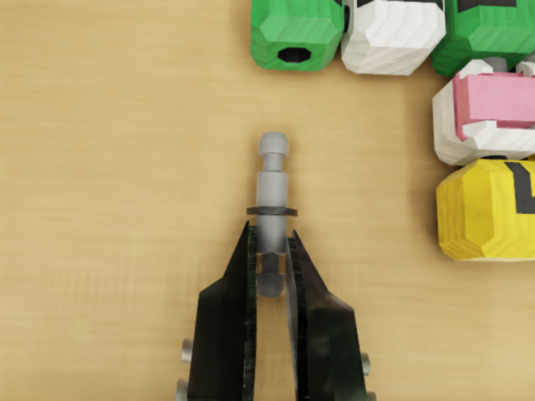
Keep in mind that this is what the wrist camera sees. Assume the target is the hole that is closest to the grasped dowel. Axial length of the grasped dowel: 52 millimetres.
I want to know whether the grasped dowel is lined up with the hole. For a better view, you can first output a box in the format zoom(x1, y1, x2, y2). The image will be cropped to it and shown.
zoom(150, 0, 430, 280)
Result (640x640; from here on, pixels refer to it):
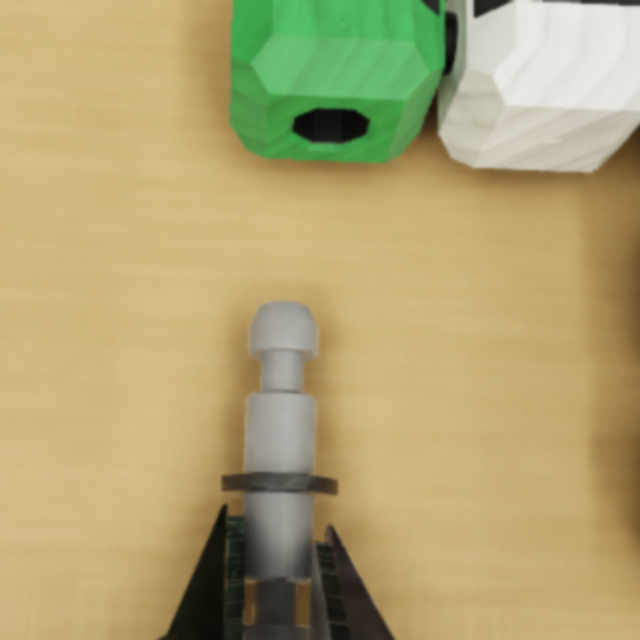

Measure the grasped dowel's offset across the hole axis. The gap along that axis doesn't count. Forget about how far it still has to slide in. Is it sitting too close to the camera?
No

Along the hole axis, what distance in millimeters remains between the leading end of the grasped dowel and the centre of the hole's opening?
25.1 mm

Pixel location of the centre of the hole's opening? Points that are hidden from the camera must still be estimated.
(330, 129)

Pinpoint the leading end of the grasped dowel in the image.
(284, 308)

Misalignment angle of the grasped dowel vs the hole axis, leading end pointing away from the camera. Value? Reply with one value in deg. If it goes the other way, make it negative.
0

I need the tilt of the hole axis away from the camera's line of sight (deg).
63°

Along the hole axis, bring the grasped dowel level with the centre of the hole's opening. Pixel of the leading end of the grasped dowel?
(288, 143)

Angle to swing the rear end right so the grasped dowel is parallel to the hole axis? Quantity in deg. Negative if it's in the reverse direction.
0

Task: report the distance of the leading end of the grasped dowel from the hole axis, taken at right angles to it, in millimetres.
7.5 mm
